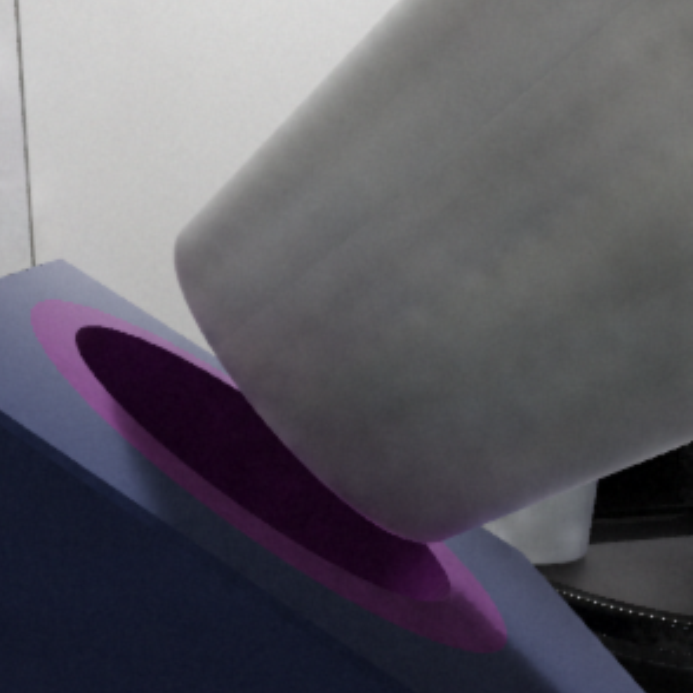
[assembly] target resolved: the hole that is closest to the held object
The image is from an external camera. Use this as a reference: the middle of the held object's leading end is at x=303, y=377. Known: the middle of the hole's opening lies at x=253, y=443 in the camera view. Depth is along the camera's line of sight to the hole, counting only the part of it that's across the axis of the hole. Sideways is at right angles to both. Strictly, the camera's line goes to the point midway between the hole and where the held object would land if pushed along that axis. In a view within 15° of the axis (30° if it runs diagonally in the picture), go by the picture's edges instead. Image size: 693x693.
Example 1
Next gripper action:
Swing the held object's tail end 16 degrees left and 8 degrees to the far side, pivoting on its leading end. Then push it straight in.

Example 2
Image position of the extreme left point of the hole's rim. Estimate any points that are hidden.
x=88, y=325

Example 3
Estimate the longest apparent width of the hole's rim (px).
453

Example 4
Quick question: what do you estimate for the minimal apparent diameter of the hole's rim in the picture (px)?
94

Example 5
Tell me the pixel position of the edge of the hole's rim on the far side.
x=276, y=415

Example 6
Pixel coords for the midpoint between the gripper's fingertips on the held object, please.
x=685, y=114

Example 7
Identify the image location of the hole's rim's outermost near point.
x=216, y=488

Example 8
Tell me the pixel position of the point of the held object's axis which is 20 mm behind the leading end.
x=519, y=228

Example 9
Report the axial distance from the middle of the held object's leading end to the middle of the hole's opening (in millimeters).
8.0

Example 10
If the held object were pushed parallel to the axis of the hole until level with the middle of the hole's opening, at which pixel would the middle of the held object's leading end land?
x=249, y=441
